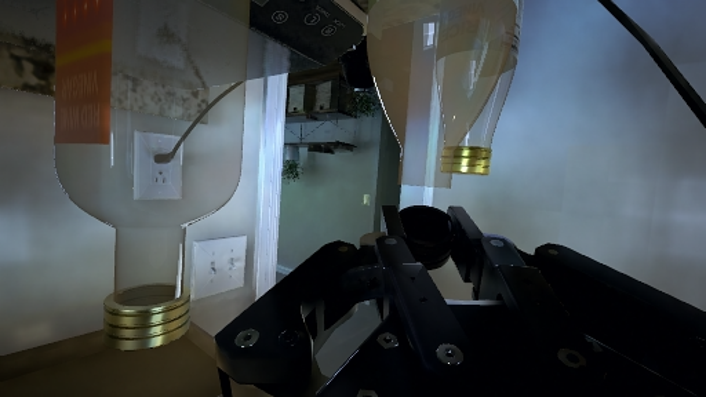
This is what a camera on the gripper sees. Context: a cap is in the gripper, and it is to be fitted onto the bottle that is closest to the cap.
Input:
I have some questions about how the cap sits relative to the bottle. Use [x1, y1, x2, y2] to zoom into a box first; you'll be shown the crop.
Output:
[370, 140, 510, 280]
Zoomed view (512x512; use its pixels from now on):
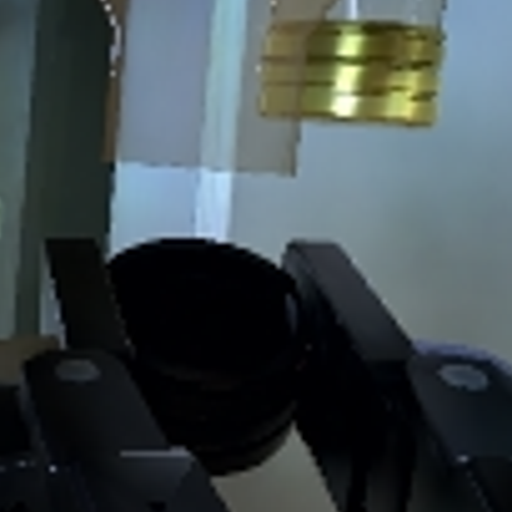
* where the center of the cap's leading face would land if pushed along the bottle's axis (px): [213, 169]
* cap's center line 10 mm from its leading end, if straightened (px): [194, 378]
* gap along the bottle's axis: 17.9 mm
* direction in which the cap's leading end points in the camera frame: [0.00, -0.81, -0.59]
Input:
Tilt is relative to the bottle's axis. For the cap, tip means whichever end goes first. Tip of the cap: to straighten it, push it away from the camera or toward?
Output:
Away
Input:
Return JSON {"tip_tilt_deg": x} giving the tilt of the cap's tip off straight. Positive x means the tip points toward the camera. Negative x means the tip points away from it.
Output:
{"tip_tilt_deg": 32}
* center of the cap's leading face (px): [201, 303]
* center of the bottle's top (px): [197, 168]
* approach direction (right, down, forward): [0.07, -1.00, -0.06]
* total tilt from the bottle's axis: 33°
